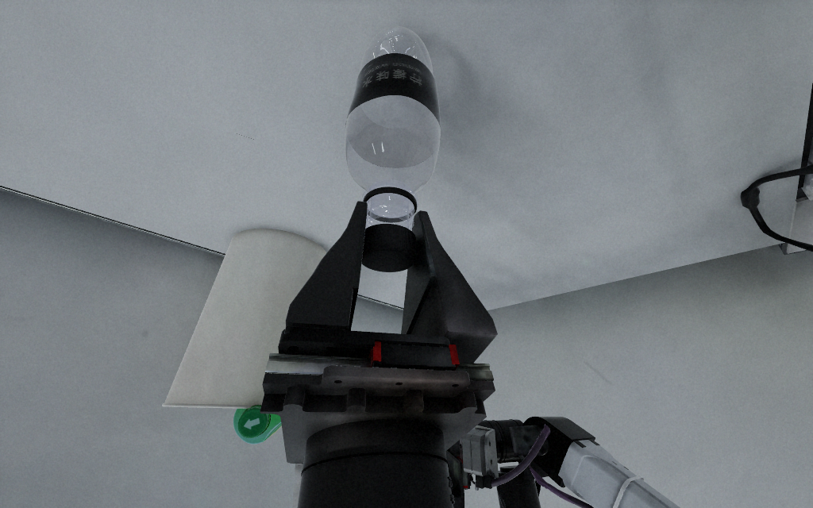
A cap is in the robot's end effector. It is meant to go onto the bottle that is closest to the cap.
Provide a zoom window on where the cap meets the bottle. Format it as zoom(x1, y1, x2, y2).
zoom(340, 180, 440, 280)
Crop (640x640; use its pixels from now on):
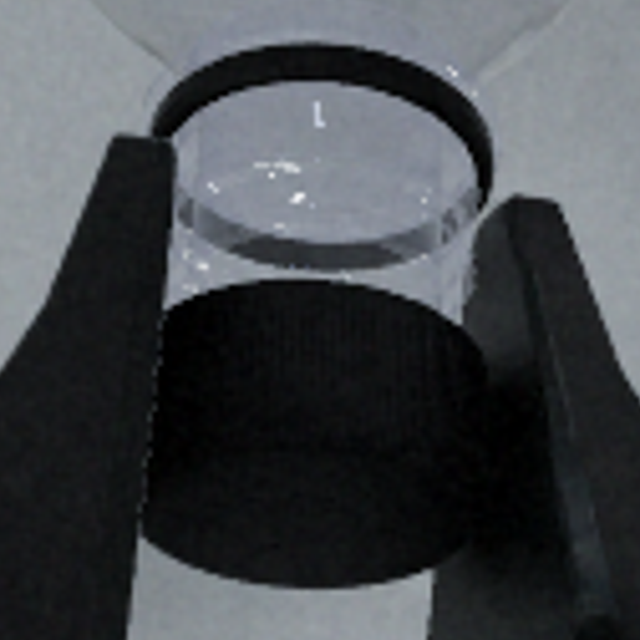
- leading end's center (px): (310, 373)
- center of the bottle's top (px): (313, 306)
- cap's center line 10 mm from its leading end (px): (305, 478)
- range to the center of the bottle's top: 16.7 cm
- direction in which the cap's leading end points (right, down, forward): [0.02, -0.89, 0.46]
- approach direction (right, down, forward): [0.02, -0.89, 0.46]
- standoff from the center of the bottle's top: 5 mm
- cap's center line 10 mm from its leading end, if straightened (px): (305, 478)
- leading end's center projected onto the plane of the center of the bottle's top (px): (313, 318)
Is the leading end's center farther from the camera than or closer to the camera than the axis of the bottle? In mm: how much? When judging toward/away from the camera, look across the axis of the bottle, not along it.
farther, 2 mm
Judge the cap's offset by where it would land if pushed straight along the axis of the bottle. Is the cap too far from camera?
Yes
